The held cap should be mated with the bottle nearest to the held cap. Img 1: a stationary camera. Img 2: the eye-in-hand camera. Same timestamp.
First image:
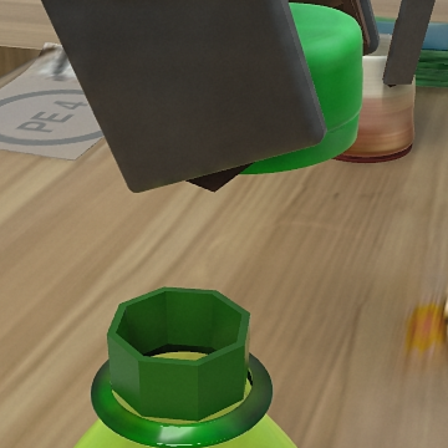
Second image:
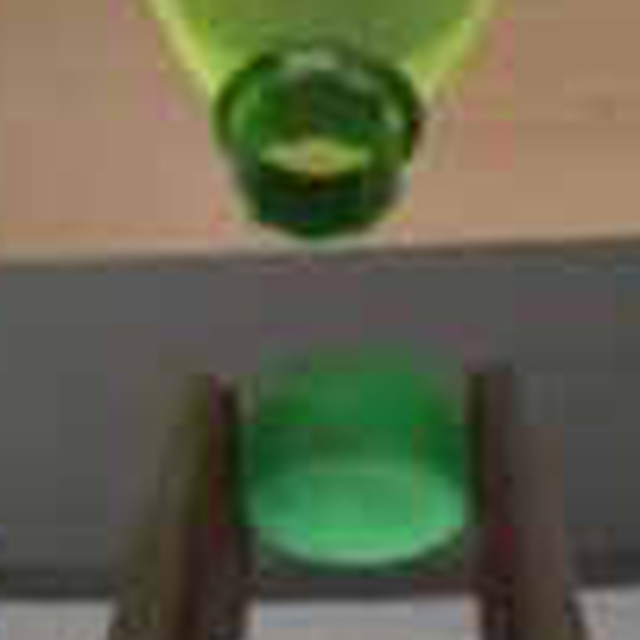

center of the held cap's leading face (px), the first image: [256, 134]
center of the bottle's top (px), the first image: [179, 323]
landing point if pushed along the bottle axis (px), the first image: [250, 319]
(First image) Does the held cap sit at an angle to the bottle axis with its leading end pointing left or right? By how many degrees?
3° right
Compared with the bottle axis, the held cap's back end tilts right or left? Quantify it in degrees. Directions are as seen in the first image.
3° left
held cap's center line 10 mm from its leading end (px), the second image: [355, 482]
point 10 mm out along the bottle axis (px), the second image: [315, 243]
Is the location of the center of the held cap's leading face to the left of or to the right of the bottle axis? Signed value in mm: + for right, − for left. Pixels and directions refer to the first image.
11.8
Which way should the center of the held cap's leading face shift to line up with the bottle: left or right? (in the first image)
left
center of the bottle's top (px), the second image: [316, 190]
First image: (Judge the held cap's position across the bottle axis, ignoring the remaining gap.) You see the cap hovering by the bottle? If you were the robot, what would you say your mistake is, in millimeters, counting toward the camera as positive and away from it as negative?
-1.1 mm
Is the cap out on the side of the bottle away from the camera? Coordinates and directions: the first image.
Yes
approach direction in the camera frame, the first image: [0.02, 0.81, 0.58]
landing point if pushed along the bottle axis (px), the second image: [353, 236]
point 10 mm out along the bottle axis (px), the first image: [178, 271]
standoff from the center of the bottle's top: 32.1 mm
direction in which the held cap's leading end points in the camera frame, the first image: [0.08, 0.82, 0.57]
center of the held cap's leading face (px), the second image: [355, 419]
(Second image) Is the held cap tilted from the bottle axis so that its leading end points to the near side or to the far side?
far side
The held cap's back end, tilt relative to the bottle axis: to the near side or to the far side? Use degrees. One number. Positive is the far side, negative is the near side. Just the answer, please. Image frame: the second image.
-3
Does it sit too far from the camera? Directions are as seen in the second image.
Yes.
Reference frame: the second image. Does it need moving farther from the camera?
No.
